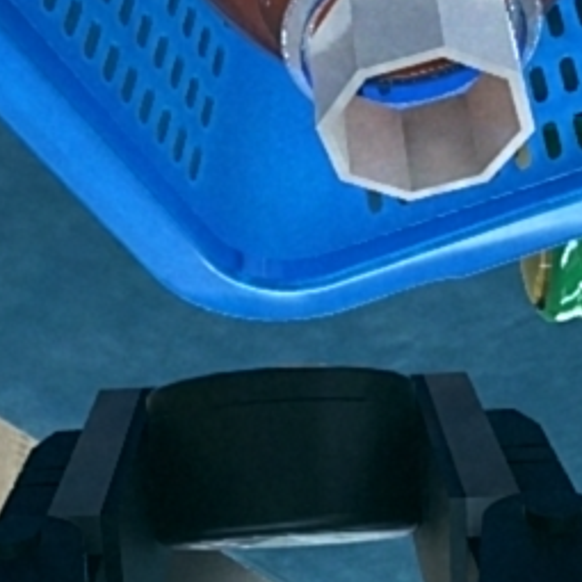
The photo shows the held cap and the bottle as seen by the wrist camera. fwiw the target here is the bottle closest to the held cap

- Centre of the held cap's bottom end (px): [280, 389]
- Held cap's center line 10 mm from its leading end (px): [285, 477]
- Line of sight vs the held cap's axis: 80.5 degrees
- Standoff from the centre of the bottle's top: 23.9 mm
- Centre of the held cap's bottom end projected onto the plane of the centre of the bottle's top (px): [271, 227]
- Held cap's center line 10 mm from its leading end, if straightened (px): [284, 467]

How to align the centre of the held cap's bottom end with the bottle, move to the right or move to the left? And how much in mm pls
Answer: 19.7 mm right

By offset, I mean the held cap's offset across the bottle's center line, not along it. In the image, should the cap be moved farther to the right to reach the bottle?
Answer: Yes

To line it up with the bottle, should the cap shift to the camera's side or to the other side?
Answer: the camera's side

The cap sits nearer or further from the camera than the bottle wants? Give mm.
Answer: Further, 14.7 mm.

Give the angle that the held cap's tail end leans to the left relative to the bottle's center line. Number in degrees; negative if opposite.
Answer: 1.6

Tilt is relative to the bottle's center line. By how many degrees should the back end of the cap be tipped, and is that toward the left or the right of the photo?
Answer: 1.6°, toward the right.

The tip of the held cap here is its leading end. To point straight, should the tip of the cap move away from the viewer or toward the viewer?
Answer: away

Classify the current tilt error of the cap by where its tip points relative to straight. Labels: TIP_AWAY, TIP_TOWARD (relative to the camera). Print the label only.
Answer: TIP_TOWARD
